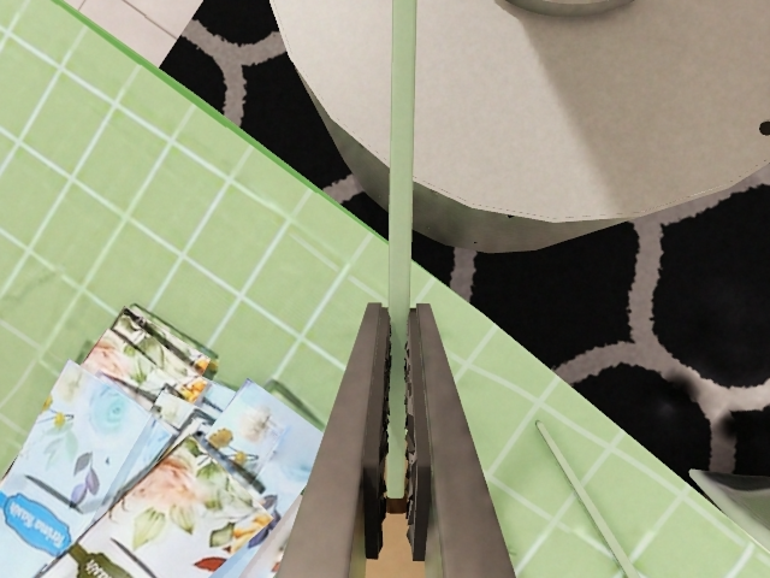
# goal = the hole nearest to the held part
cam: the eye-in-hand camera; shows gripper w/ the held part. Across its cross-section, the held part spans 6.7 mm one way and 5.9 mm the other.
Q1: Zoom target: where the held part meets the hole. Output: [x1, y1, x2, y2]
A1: [330, 390, 460, 520]
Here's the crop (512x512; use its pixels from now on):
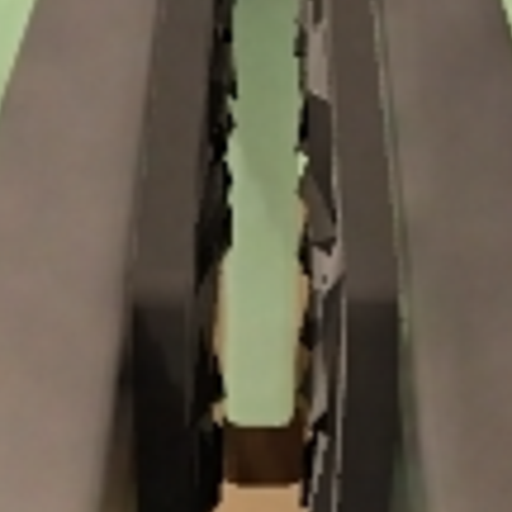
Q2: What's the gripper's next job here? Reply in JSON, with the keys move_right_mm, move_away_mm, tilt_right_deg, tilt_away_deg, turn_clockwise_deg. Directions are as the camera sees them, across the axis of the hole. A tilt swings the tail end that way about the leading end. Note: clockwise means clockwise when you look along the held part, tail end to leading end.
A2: {"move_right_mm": -0.1, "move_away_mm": -2.6, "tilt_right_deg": -5, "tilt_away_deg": -2, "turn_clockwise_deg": 0}
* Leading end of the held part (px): [259, 401]
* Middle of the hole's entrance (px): [263, 444]
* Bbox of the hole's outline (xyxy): [219, 404, 307, 487]
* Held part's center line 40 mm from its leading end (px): [264, 106]
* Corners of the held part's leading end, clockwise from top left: [225, 370], [293, 373], [293, 433], [223, 430]
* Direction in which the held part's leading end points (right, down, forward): [0.00, 0.89, 0.45]
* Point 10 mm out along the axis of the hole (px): [255, 384]
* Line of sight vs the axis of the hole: 29 degrees
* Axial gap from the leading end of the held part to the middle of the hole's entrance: 3 mm
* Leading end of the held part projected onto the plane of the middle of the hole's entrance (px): [261, 416]
